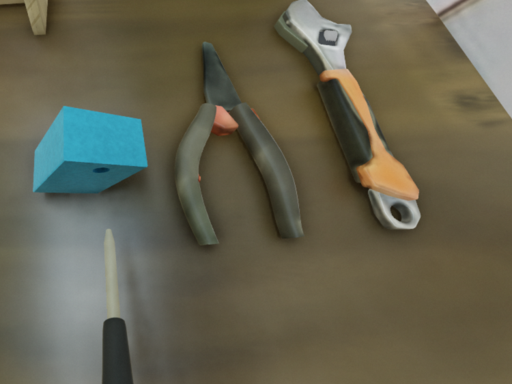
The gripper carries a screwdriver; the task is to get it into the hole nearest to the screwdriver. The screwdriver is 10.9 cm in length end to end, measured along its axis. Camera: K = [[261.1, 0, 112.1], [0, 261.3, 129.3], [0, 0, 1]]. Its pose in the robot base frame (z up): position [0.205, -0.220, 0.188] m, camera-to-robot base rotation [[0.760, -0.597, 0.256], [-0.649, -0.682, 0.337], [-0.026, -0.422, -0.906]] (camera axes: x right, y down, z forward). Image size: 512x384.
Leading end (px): (108, 230)

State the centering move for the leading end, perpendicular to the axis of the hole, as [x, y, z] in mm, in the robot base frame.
[-1.5, 1.0, -3.8]

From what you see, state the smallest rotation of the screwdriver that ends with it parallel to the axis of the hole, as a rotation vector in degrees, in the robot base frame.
[21, -15, 0]
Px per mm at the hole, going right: 1.9
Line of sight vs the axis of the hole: 74 deg
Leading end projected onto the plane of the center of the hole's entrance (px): (104, 167)
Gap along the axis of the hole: 29 mm
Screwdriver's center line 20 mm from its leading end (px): (111, 277)
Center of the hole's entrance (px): (101, 170)
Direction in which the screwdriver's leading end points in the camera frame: [-0.07, -0.63, 0.77]

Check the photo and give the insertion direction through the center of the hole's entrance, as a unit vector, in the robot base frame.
[0.58, 0.81, 0.00]

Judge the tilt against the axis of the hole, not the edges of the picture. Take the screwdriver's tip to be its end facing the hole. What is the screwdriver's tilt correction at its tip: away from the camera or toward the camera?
The tip needs 26° toward the camera.

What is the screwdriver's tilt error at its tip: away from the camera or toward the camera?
The tip is off by 26° away from the camera.
